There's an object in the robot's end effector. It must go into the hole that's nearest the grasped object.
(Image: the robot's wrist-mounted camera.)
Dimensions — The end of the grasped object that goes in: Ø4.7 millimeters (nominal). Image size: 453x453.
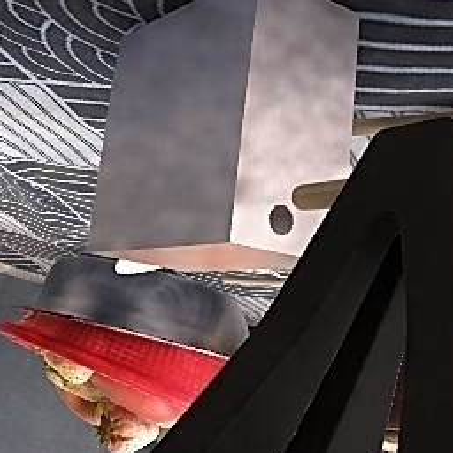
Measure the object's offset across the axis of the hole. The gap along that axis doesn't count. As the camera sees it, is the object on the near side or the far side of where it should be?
the near side

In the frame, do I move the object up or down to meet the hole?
down

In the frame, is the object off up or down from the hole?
up

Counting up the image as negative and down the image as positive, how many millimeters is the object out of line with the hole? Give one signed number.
-3.4 mm
